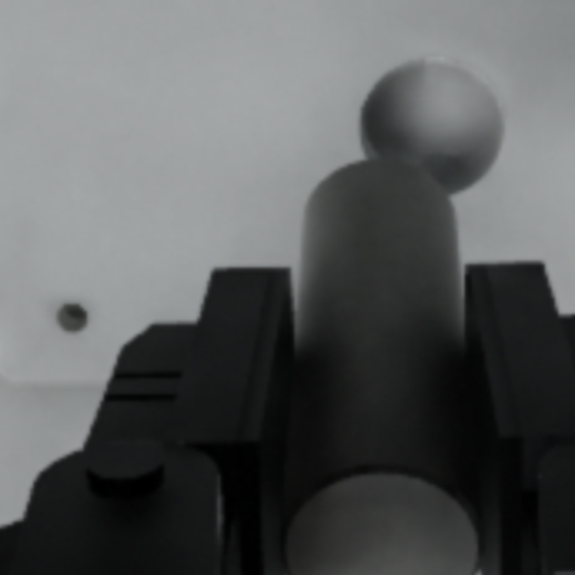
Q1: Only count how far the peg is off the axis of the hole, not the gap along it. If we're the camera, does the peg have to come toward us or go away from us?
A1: toward us

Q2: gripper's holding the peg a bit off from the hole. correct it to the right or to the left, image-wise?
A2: to the right

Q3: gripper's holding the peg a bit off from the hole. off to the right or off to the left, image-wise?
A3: to the left

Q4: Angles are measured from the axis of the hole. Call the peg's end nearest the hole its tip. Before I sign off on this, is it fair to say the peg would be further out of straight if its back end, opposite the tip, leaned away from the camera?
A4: Yes
